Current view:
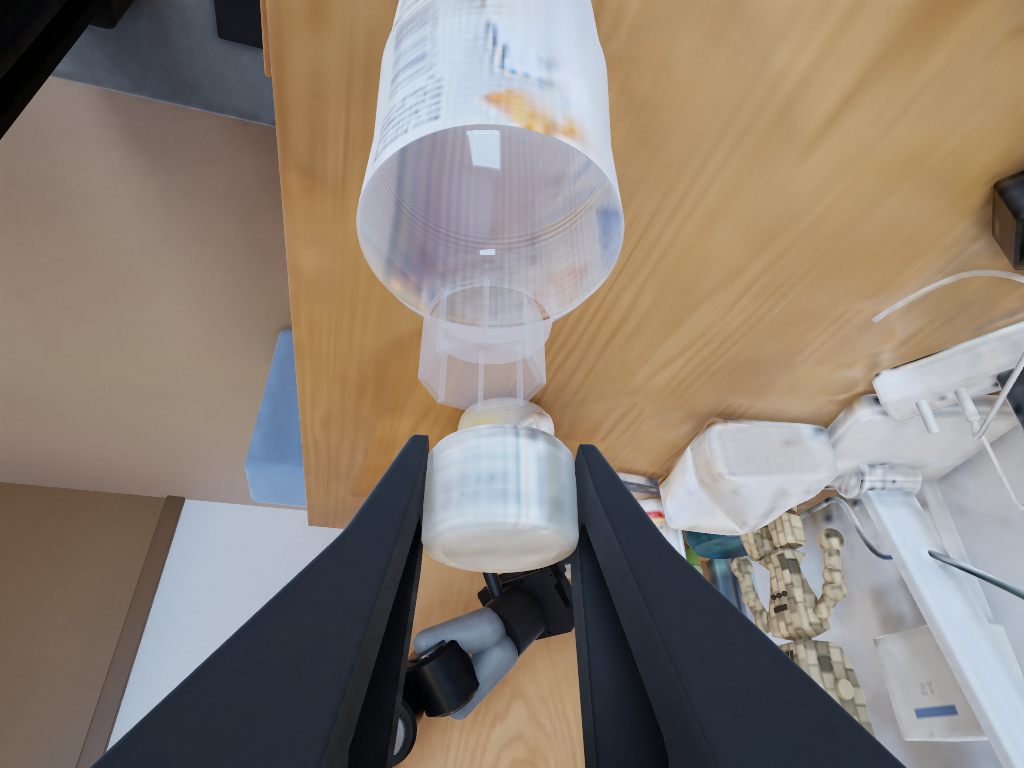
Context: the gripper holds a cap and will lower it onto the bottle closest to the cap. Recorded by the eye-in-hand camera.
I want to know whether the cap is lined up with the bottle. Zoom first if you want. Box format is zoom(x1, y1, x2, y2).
zoom(350, 250, 710, 610)
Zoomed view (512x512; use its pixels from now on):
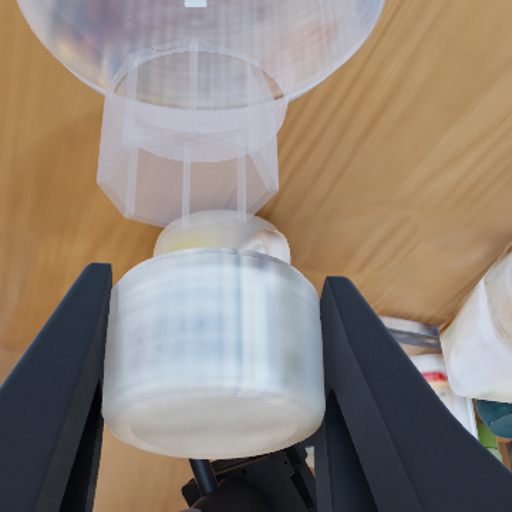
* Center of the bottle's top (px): (188, 186)
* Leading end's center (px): (213, 293)
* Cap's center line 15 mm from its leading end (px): (213, 395)
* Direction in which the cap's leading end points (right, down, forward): [-0.02, -0.82, 0.57]
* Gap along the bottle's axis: 8.8 mm
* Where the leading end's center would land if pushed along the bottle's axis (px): (213, 239)
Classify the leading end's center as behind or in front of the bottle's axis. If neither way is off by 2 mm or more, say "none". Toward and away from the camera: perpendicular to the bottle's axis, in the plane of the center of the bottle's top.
Behind
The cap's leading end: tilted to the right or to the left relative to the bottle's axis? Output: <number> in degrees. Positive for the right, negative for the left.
-1
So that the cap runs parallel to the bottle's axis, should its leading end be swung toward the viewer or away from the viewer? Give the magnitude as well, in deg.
Toward, 1°
